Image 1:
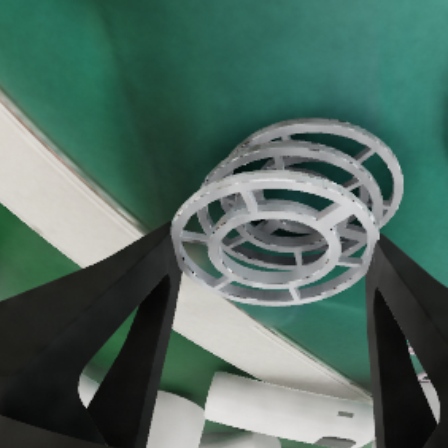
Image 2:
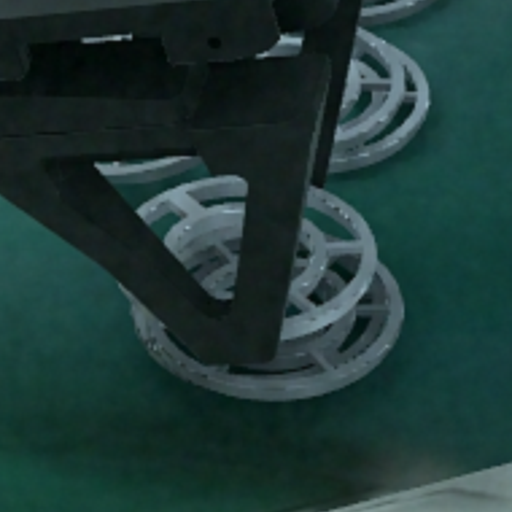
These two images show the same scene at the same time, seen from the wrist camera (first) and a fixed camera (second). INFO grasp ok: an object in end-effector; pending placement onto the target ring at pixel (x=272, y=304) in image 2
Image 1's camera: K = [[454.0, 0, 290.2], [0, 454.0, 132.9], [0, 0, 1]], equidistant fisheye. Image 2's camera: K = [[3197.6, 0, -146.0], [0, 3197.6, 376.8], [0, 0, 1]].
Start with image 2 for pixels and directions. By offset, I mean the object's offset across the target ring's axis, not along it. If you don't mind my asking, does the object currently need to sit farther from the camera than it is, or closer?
farther
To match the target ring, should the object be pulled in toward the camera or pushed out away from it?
Pushed out
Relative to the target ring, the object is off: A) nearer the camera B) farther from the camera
A
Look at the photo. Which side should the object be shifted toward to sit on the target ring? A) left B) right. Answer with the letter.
B
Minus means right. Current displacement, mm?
6 mm
